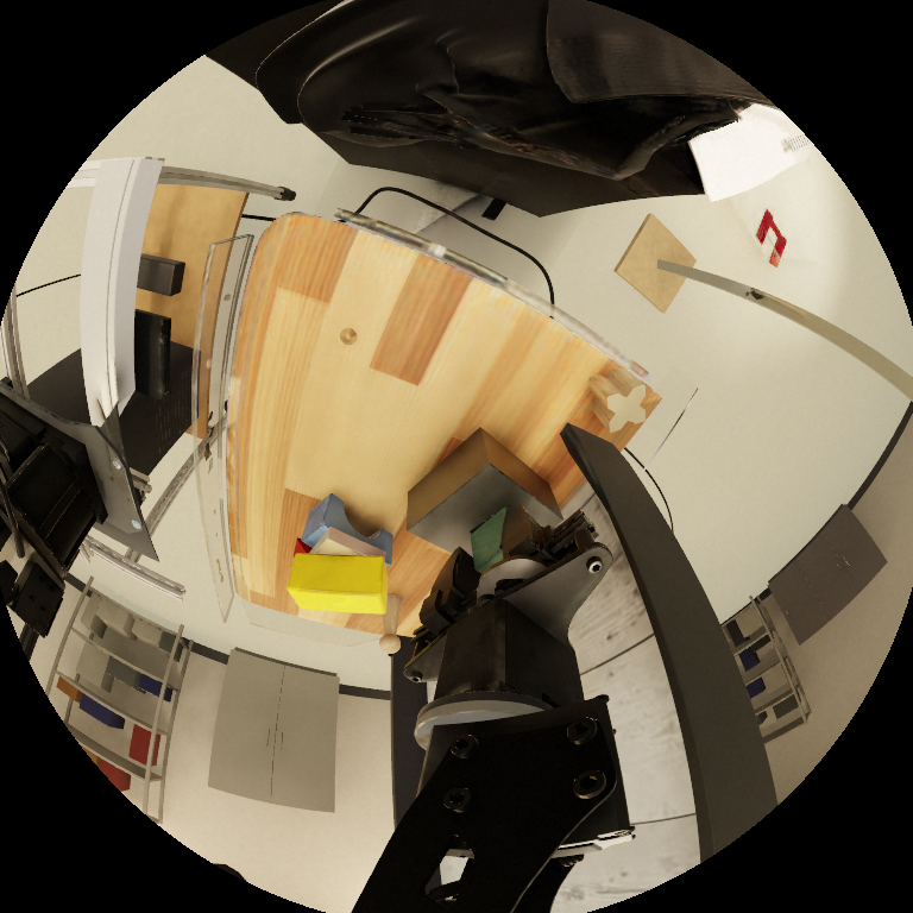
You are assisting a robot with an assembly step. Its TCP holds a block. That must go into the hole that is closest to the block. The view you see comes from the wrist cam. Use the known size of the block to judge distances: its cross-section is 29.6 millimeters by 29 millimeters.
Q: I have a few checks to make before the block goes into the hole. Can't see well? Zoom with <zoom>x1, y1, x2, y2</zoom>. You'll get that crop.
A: <zoom>430, 460, 570, 600</zoom>
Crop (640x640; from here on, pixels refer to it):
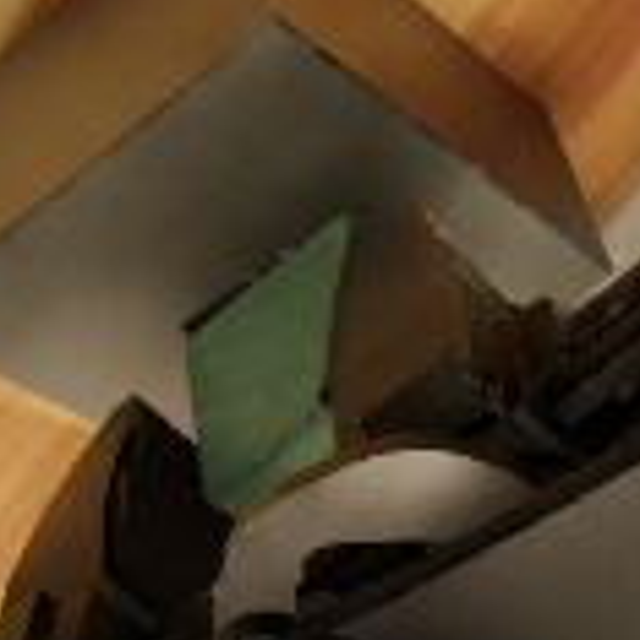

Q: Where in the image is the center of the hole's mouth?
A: [339, 313]

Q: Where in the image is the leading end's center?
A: [337, 329]

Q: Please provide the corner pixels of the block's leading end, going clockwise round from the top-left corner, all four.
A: [176, 340], [349, 197], [491, 316], [324, 444]

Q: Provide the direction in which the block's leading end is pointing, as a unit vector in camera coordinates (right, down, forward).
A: [-0.06, -0.43, 0.90]

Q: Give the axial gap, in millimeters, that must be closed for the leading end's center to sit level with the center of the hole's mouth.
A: 6.3 mm

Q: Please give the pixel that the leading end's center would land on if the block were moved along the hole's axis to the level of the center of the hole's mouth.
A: [328, 293]

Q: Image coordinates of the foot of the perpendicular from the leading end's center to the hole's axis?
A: [348, 349]

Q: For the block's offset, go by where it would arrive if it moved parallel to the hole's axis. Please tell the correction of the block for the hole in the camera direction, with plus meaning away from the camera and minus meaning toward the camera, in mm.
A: +4.7 mm

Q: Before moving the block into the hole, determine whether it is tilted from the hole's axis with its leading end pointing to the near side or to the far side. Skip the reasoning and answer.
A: Far side

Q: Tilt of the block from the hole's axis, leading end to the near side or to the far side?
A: Far side

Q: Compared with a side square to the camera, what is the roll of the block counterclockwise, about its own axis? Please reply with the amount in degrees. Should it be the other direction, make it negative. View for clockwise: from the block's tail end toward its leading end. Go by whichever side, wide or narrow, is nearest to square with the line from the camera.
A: 29

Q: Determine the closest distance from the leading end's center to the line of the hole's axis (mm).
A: 4.8
